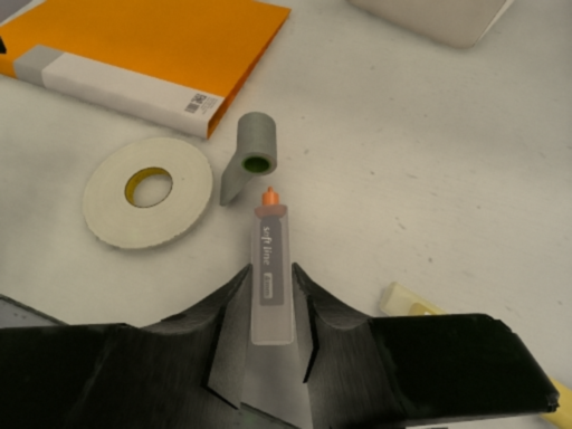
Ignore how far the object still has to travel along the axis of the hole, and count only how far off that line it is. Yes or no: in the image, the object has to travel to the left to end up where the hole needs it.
Yes

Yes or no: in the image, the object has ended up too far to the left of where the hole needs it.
No

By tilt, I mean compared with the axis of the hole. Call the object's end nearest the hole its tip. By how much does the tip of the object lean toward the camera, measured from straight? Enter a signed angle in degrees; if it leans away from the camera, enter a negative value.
2°

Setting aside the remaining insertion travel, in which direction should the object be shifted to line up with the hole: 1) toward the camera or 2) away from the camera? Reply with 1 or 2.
1

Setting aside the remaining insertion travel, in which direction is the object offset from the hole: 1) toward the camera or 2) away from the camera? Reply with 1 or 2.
2
